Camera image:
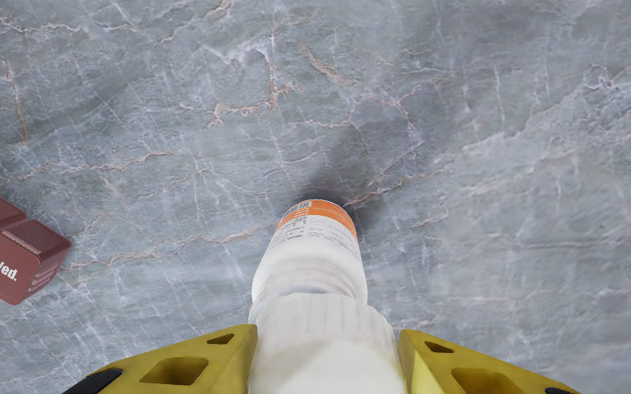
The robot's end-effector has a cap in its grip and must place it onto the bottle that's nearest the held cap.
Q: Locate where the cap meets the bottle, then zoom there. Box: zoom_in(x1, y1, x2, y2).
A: zoom_in(180, 74, 500, 394)
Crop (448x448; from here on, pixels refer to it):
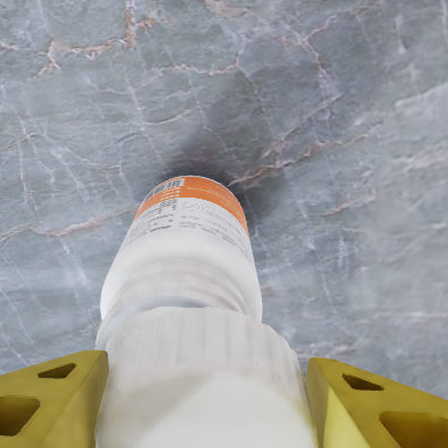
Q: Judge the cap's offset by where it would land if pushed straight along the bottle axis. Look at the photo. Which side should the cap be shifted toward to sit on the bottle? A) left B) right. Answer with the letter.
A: A
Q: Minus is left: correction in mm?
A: -7.3 mm
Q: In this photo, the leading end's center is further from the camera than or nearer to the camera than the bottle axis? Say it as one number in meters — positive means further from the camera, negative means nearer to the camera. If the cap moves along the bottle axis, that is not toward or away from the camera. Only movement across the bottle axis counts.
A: 0.0019
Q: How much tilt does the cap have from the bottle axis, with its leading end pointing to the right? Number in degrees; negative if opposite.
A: 0
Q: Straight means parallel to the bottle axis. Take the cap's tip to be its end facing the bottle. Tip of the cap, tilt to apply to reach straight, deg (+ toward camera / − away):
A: -4°
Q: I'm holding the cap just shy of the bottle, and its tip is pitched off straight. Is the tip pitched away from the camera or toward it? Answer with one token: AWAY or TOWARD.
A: TOWARD
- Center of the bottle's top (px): [173, 368]
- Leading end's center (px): [205, 386]
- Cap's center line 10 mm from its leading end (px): [205, 429]
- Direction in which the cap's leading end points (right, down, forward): [0.05, -0.35, 0.94]
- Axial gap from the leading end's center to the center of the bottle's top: 0.0022 m
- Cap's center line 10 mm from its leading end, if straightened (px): [205, 426]
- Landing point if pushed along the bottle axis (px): [206, 378]
